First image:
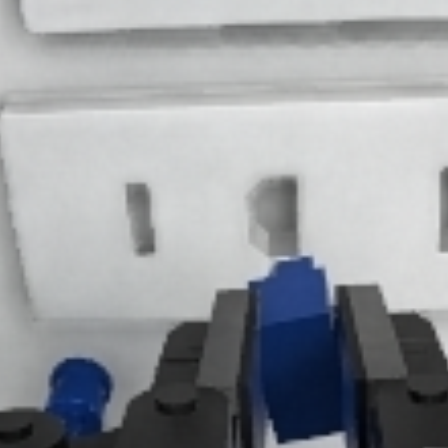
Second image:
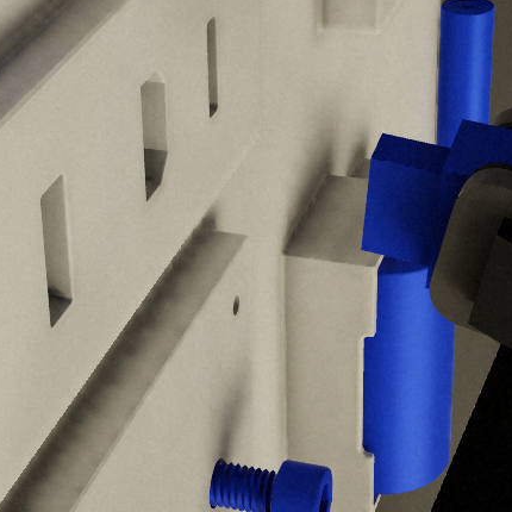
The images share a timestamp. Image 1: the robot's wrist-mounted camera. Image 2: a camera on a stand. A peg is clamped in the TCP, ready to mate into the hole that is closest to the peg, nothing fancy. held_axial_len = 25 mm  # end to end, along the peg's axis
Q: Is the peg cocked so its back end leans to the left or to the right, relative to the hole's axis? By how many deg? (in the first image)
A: 0.0 deg
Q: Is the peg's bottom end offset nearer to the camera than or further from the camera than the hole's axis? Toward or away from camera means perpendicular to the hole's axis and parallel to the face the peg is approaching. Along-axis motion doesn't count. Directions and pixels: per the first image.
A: nearer
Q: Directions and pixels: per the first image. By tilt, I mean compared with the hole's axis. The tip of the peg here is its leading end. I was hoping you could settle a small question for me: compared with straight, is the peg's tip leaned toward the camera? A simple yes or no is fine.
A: No
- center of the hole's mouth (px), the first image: (272, 219)
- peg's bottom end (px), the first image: (298, 302)
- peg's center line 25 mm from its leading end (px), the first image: (301, 379)
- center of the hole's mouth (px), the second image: (156, 131)
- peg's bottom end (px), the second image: (373, 187)
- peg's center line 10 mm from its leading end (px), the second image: (444, 204)
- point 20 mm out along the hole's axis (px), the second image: (286, 146)
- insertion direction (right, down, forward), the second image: [-0.93, -0.12, 0.36]
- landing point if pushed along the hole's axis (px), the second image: (145, 159)
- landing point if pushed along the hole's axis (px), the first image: (295, 207)
